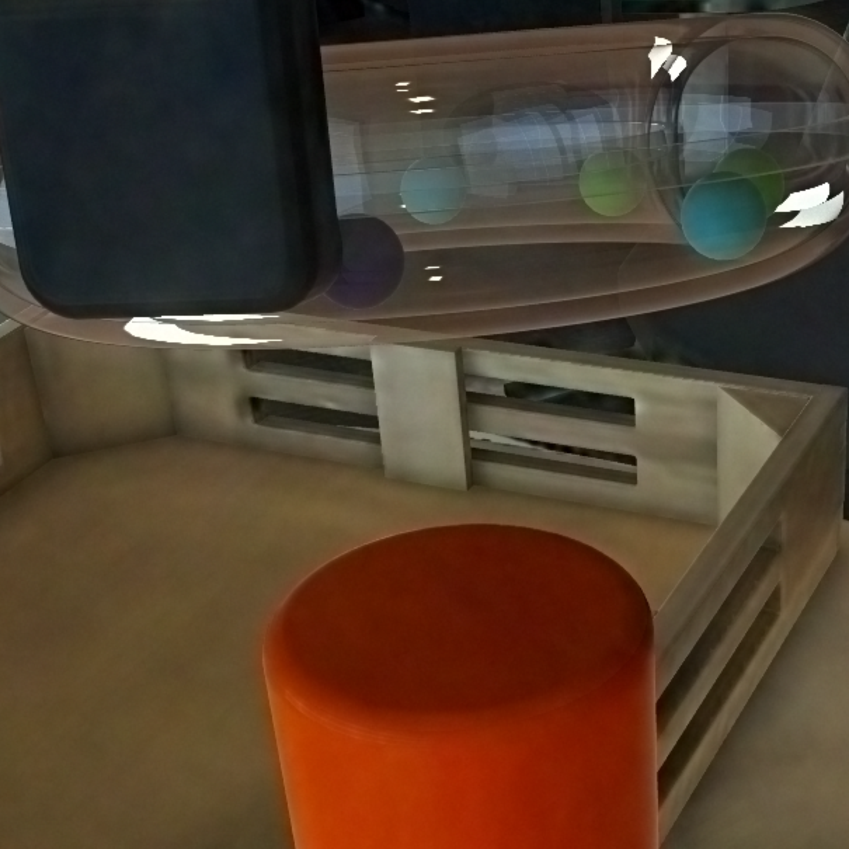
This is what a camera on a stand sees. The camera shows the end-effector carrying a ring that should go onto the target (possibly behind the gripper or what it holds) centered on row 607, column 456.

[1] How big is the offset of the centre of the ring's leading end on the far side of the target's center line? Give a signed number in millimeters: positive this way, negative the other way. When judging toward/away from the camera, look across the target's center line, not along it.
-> +2

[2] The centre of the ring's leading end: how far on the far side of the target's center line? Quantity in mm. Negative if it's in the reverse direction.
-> +2

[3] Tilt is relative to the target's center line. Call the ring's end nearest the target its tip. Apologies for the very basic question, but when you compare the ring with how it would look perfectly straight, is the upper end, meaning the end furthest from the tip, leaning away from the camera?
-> Yes

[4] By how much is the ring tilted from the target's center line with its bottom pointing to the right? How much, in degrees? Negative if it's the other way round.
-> 0

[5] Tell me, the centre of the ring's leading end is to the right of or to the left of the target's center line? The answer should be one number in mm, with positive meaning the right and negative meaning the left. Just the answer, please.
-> 0

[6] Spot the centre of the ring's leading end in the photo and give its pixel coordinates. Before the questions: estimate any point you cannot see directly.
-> (428, 286)

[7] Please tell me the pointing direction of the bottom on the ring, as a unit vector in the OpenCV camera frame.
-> [0.07, 0.94, 0.32]

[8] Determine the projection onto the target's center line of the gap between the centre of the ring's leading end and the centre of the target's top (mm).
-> 33 mm

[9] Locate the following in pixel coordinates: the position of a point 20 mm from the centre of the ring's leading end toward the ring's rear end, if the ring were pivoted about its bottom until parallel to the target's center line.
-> (407, 67)

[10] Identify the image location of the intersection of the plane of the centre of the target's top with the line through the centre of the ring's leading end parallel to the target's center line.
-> (458, 594)

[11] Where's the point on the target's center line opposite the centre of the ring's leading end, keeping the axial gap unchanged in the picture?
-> (425, 296)
